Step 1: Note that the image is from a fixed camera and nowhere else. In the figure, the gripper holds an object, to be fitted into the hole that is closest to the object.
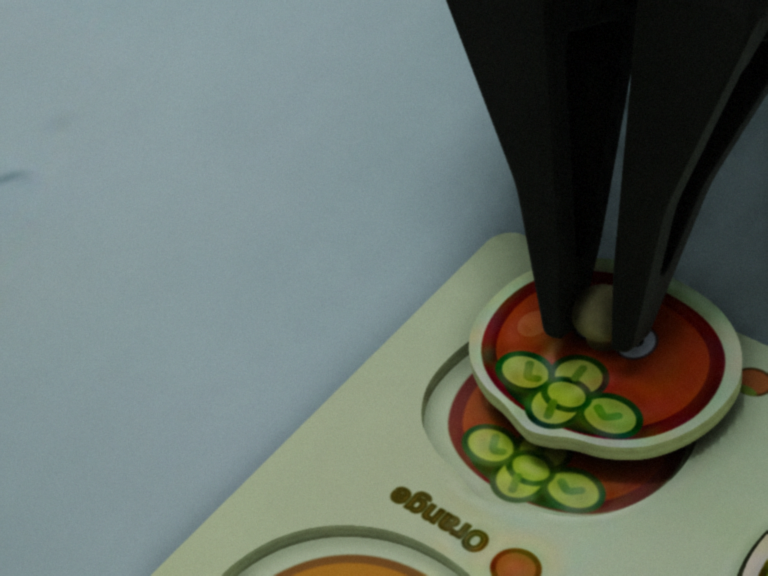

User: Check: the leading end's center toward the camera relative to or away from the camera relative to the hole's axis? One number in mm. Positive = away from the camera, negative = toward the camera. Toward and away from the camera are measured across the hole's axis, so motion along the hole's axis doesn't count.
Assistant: 7.0
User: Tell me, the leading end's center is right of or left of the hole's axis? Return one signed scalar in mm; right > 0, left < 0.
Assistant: 9.7
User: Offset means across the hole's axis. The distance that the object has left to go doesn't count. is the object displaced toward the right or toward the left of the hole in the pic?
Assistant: toward the right
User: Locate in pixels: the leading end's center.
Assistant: x=604, y=362
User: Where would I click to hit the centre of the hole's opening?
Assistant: x=559, y=412
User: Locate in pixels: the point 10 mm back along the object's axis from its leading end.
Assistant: x=601, y=328
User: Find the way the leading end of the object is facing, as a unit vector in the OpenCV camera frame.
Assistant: [0.13, 0.69, 0.72]
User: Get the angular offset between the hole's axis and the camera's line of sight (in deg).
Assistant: 40.3
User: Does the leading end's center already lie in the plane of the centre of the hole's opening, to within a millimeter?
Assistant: No
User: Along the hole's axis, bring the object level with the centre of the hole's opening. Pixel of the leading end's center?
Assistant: x=605, y=381
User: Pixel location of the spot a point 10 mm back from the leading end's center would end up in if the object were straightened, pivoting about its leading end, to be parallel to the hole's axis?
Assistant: x=601, y=328
